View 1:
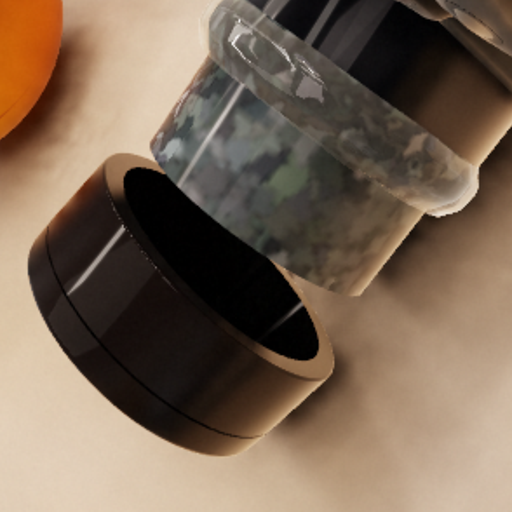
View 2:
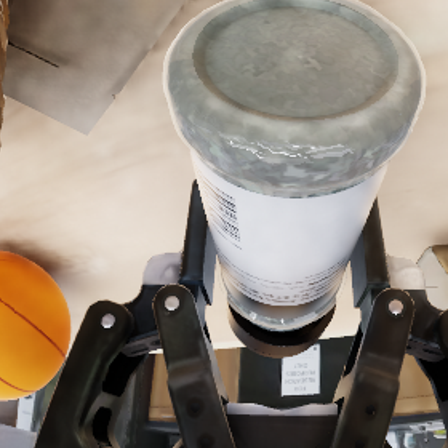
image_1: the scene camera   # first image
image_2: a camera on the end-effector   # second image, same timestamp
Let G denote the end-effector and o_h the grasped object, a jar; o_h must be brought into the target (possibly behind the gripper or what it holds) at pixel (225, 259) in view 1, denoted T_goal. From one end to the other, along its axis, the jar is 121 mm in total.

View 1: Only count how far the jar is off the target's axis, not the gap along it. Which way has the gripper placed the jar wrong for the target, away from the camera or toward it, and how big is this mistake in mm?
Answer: Away from the camera, 1.4 mm.
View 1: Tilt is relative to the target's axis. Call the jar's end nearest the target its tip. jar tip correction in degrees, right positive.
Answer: -9
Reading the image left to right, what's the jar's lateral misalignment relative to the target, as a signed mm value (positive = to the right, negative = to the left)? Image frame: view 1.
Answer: -1.4 mm
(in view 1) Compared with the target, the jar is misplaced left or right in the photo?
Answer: Left
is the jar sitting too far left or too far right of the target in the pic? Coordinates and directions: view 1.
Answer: too far left
